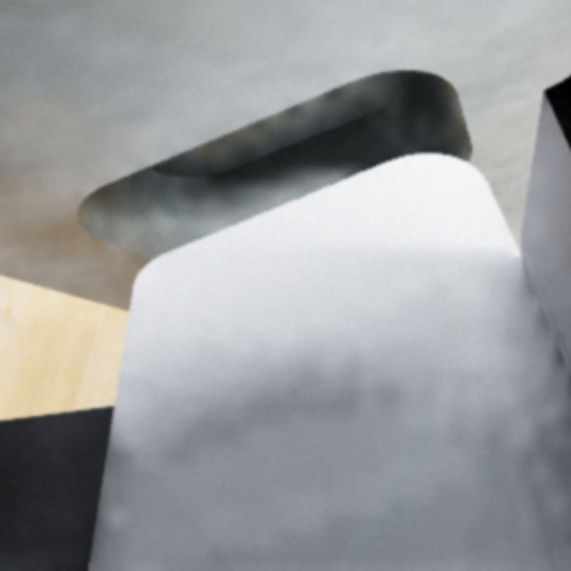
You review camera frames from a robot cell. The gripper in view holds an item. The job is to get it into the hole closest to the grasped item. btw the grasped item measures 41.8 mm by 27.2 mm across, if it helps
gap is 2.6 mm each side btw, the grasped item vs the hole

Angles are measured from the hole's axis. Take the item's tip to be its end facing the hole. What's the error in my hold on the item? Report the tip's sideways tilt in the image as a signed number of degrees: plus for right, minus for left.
4.9°

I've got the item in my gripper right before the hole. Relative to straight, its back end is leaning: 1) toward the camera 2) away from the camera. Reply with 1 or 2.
1

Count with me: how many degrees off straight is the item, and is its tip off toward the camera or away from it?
19.8 degrees, away from the camera.

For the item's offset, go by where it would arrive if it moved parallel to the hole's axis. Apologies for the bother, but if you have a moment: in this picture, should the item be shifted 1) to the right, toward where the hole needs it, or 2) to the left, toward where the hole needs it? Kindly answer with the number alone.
2
